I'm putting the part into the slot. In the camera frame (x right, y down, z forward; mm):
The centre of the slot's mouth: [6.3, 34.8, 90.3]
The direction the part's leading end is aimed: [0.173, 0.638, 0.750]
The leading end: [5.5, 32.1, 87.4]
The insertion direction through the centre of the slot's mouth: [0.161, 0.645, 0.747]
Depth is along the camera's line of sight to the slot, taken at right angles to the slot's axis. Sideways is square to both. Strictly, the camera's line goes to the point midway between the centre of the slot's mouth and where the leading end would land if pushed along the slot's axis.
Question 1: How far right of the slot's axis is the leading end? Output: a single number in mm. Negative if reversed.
-0.1

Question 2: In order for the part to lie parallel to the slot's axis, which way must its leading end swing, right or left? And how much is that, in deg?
left, 1 deg

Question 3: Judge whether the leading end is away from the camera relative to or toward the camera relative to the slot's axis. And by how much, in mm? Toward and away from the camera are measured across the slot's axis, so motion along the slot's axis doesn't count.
away, 0.1 mm
